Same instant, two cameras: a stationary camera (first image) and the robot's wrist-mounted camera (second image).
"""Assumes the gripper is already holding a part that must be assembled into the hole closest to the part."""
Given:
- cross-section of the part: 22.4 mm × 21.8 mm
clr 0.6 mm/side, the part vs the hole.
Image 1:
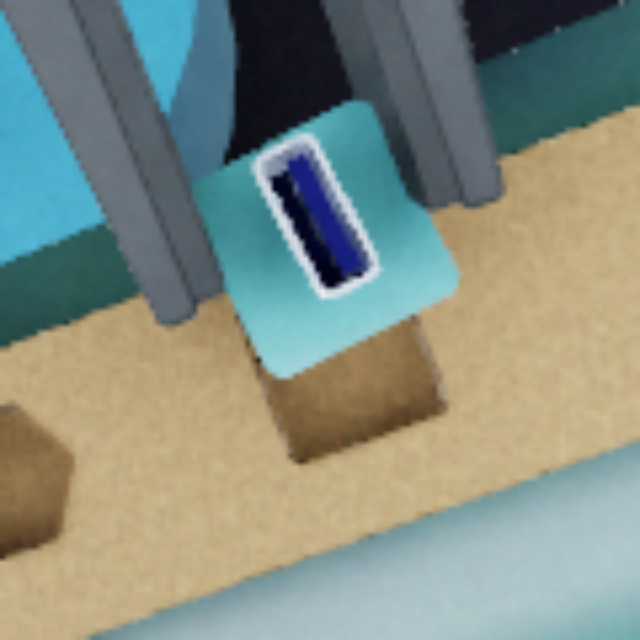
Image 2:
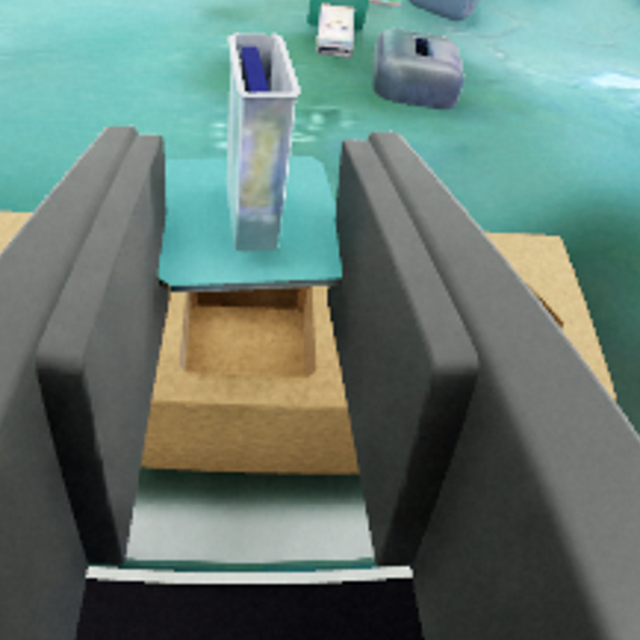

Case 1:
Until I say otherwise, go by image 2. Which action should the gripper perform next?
Swing the part's back end 4° nearer to the camera, pivoting on its bottom. Roll it 7° clockwise, as seen from its back end. Move the part 0.0011 m to the right and 0.0103 m further from the camera. Then slide it straight in.
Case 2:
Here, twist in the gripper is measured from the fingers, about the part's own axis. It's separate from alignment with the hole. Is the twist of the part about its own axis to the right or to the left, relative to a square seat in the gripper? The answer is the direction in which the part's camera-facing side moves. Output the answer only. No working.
Right
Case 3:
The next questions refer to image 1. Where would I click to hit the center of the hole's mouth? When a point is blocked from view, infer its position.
x=341, y=356
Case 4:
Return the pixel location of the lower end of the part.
x=319, y=240
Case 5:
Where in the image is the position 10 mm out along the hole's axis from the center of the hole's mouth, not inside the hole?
x=341, y=351
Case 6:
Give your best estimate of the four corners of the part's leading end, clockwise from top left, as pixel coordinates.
x=179, y=195, x=363, y=98, x=463, y=287, x=275, y=383
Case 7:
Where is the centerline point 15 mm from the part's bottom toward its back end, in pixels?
x=319, y=225
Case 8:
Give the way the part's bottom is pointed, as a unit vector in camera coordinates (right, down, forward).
[0.09, 0.02, 1.00]
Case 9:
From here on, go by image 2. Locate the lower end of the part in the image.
x=247, y=227
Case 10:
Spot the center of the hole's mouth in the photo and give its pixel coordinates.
x=249, y=316
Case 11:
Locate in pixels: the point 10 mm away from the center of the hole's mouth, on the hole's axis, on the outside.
x=251, y=282
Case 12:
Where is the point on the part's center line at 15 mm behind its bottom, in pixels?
x=254, y=126
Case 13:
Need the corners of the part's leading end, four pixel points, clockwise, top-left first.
x=159, y=174, x=317, y=170, x=352, y=291, x=159, y=301
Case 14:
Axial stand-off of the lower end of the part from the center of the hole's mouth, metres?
0.0341 m
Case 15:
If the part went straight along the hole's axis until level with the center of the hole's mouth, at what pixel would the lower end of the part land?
x=238, y=366
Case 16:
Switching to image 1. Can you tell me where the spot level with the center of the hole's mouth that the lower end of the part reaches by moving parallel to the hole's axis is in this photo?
x=324, y=281
